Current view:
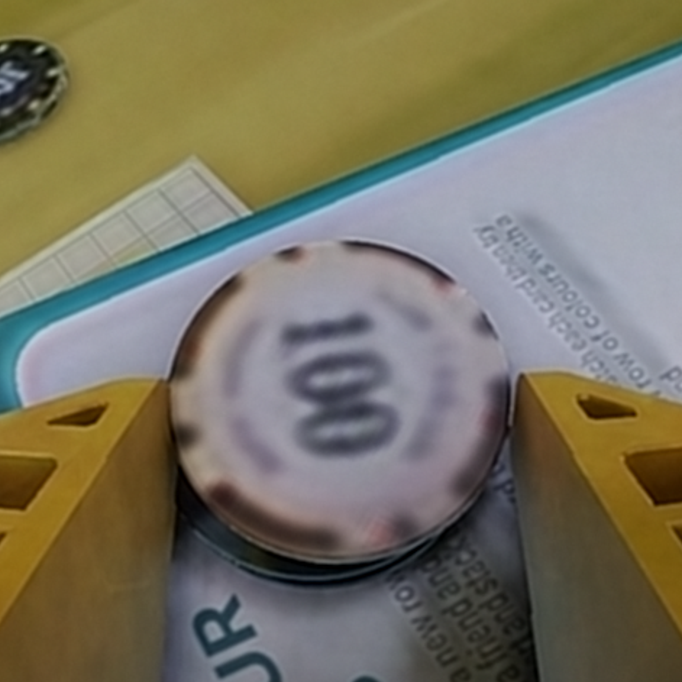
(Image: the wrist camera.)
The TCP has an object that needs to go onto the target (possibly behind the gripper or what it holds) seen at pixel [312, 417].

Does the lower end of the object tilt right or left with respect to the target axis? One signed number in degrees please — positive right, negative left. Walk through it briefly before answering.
Lower end at (338, 397)
10 mm back along its center line: (334, 365)
If it were straight, that would be at (334, 355)
The difference has a component of 1.7 px left
At about 9.3 px/mm, that's 1.7 / 9.3 = 0.2 mm
Its tail end leans asin(0.2 / 10) = 1° that way, so its lower end points right
So: 1
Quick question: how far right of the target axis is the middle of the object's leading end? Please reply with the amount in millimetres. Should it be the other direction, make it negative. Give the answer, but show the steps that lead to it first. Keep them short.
Lower end at (338, 397), target at (312, 417)
Gap along the axis ≈ 5.0 mm
Pushed straight on, it lands at (340, 415)
Its miss has a component of 28.2 px right
Scale that way ≈ 8.12 px/mm
Offset = 28.2 / 8.12 = 3.5 mm
So: 3.5
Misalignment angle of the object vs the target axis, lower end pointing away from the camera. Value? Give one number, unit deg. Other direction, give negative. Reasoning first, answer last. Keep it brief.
If it were straight, the object would be seen about 27° from end-on
It's seen about 20° from end-on
Its tail end leans 27 - 20 = 7° towards the camera, so its lower end points away from the camera
So: 7
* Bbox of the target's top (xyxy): [154, 285, 474, 574]
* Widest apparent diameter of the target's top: 322 px
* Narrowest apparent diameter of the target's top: 287 px
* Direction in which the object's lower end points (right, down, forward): [0.01, 0.56, 0.83]
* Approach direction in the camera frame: [0.01, 0.66, 0.75]
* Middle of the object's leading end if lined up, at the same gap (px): (309, 399)
